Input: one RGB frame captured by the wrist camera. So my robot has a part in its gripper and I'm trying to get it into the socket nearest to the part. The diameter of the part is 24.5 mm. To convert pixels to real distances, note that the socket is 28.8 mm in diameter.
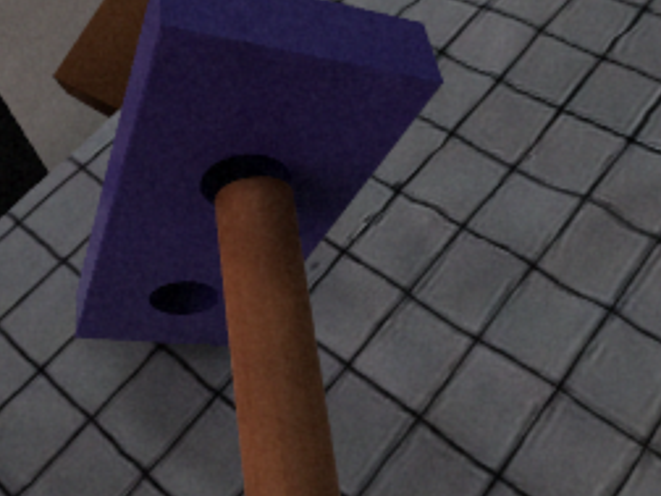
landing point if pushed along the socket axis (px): (252, 183)
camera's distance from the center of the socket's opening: 20.9 cm
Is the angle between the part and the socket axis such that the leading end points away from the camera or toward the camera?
toward
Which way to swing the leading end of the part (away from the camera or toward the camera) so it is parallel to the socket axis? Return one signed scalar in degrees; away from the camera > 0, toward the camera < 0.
+7.8
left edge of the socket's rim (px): (200, 189)
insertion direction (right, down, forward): [-0.09, -0.85, 0.51]
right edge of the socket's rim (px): (291, 178)
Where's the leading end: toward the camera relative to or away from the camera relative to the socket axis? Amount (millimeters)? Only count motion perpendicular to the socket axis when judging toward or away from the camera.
0 mm
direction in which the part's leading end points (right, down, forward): [-0.11, -0.91, 0.39]
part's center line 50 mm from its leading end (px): (273, 351)
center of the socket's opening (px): (245, 184)
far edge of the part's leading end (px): (255, 212)
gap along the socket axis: 4 mm
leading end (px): (253, 195)
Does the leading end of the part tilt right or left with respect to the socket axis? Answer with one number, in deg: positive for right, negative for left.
-0.6
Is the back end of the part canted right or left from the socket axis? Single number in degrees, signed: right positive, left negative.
+0.6
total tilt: 7.9°
